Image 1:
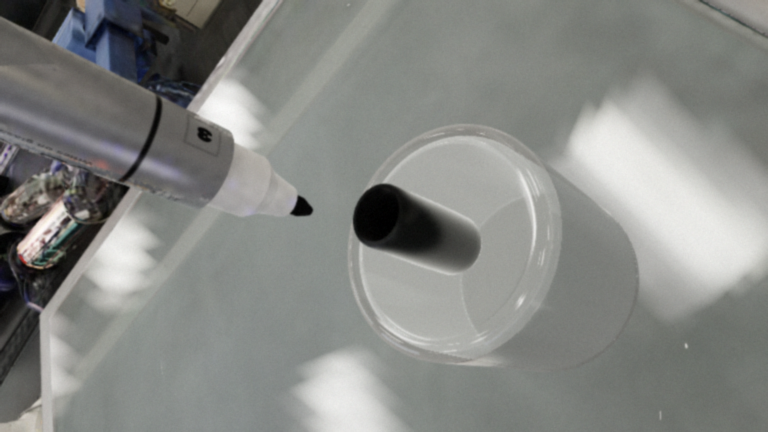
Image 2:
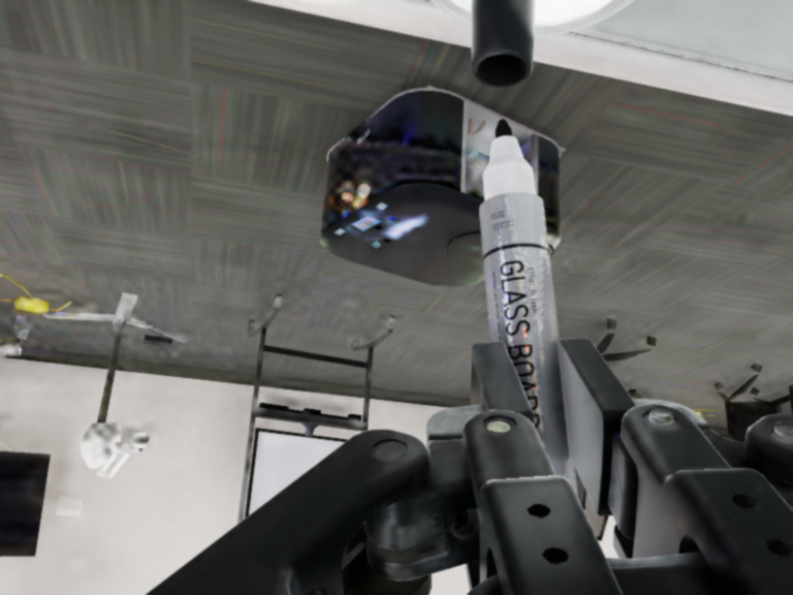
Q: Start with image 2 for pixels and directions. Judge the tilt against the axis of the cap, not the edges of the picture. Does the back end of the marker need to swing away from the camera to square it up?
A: No

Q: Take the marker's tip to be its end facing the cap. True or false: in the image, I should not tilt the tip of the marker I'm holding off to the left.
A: True

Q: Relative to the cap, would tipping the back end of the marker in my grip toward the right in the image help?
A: No

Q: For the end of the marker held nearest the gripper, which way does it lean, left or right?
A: right

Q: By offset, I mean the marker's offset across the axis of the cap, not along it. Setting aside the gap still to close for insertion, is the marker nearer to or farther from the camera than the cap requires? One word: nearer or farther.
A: nearer
